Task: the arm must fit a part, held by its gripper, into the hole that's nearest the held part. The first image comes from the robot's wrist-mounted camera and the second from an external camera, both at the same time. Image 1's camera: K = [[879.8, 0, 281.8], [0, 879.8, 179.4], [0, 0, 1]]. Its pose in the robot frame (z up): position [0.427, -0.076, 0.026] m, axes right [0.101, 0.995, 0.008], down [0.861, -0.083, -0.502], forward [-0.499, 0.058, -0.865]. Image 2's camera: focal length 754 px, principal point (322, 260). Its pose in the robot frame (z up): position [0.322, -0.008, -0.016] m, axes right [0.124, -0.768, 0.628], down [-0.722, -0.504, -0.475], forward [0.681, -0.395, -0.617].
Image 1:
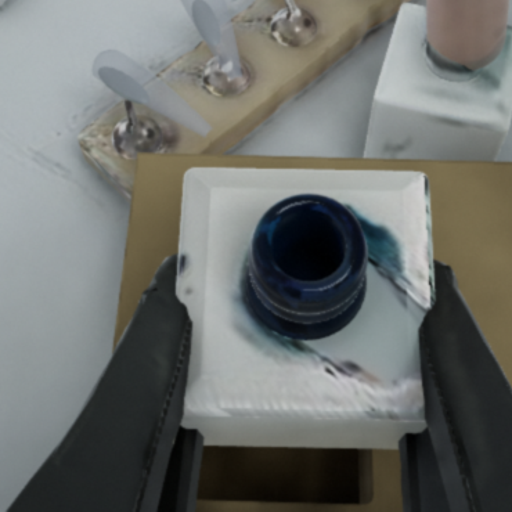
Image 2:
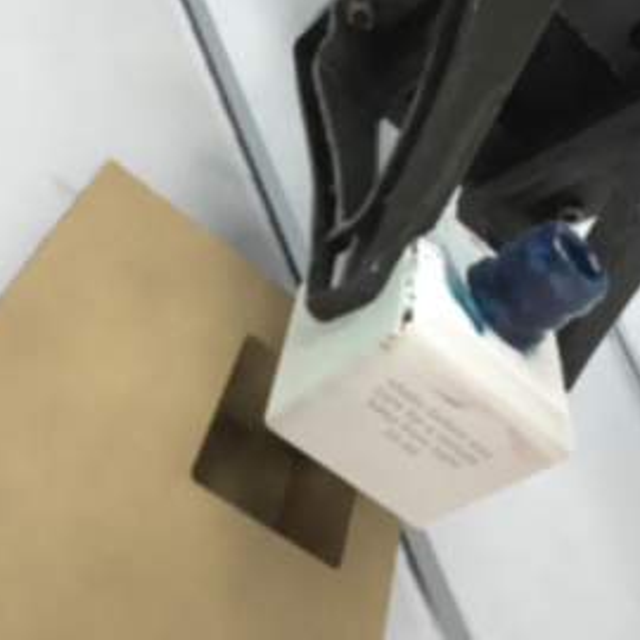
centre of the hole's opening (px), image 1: (275, 401)
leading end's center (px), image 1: (300, 340)
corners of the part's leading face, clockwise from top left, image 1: (202, 240), (401, 244), (409, 450), (190, 446)
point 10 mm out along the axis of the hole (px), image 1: (275, 383)
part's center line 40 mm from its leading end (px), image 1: (308, 246)
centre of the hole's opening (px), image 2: (291, 445)
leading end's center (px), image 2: (354, 402)
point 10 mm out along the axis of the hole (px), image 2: (327, 426)
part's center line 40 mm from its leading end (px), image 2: (572, 260)
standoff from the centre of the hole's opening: 21.6 mm
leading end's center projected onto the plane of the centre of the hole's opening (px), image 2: (271, 448)
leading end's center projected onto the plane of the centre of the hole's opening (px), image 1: (297, 385)

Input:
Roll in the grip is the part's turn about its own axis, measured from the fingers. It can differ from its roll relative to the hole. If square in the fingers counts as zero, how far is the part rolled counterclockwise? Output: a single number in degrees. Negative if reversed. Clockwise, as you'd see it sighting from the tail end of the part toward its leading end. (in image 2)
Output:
0

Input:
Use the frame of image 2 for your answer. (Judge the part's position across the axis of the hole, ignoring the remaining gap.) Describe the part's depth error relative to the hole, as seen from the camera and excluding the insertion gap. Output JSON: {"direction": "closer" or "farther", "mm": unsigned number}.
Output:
{"direction": "closer", "mm": 4.3}

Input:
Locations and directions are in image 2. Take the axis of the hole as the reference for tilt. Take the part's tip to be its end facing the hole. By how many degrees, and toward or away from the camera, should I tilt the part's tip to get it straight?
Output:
5 degrees, away from the camera.

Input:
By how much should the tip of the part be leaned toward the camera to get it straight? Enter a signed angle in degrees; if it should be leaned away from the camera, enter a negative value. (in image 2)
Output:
-5°

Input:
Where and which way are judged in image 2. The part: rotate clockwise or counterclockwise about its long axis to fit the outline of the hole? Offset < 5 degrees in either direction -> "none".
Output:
none

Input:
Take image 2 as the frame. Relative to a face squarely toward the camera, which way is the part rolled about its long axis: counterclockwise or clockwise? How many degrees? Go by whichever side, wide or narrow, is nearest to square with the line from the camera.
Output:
counterclockwise, 34 degrees

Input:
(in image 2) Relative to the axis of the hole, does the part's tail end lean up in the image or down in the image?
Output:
up

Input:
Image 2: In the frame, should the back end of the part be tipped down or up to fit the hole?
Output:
down

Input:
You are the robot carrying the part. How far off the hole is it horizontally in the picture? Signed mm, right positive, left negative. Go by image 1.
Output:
+3.5 mm

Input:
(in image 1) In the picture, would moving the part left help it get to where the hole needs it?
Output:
Yes
